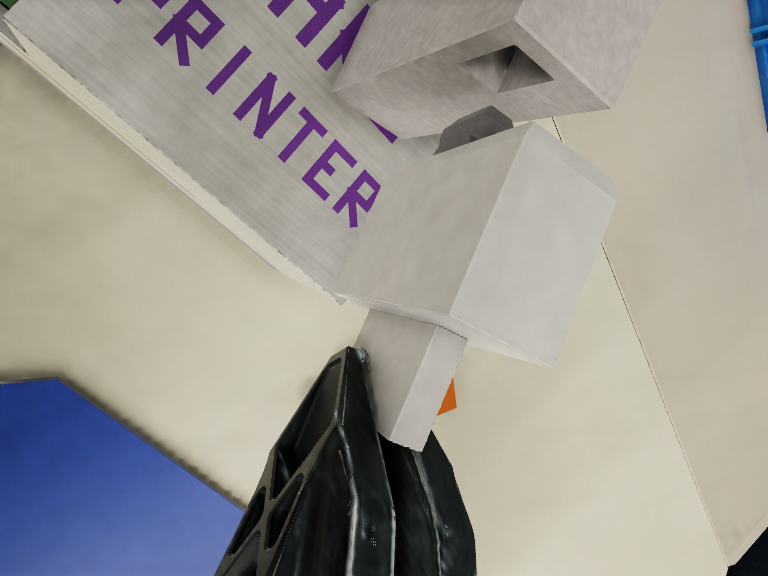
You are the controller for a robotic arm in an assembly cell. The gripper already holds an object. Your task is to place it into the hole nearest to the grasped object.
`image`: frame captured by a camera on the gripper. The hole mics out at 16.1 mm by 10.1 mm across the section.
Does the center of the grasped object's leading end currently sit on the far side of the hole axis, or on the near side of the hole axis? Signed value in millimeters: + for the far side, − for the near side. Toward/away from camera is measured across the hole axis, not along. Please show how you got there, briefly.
Leading end at x=484, y=118, hole at x=504, y=71
Gap along the axis ≈ 6.9 mm
Pushed straight in, it lands at x=499, y=85
Its miss has a component of 15.2 px to the far side
Scale that way ≈ 2.6 px/mm
Offset = 15.2 / 2.6 = 5.8 mm
Answer: 5.8

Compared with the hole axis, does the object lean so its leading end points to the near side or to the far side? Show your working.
Leading end at x=484, y=118
50 mm back along its center line: x=378, y=364
If it were straight, that would be at x=373, y=360
The difference has a component of 2.4 px to the near side
At about 0.55 px/mm, that's 2.4 / 0.55 = 4.4 mm
Its tail end leans asin(4.4 / 50) = 5° that way, so its leading end points to the far side
Answer: Far side

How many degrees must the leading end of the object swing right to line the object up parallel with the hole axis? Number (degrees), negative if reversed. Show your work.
Leading end at x=484, y=118
50 mm back along its center line: x=378, y=364
If it were straight, that would be at x=373, y=360
The difference has a component of 5.6 px right
At about 5.52 px/mm, that's 5.6 / 5.52 = 1.0 mm
Its tail end leans asin(1.0 / 50) = 1° that way, so its leading end points left
Answer: 1

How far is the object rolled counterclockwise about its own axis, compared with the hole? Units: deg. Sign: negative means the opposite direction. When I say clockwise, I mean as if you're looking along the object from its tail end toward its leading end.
6

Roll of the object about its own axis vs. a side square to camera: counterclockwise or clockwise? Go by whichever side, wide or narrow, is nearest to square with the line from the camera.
Clockwise

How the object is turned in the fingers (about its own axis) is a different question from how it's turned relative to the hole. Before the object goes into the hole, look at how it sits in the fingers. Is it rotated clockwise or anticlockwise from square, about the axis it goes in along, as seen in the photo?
It's rotated anticlockwise from square.

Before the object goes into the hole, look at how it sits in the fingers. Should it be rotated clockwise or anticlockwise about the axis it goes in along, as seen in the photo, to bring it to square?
It should be rotated clockwise.
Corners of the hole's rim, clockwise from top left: x=458, y=63, x=515, y=44, x=555, y=80, x=495, y=93
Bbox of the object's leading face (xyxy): [453, 100, 518, 134]
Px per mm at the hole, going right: 5.6
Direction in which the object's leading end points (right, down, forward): [0.40, -0.91, 0.12]
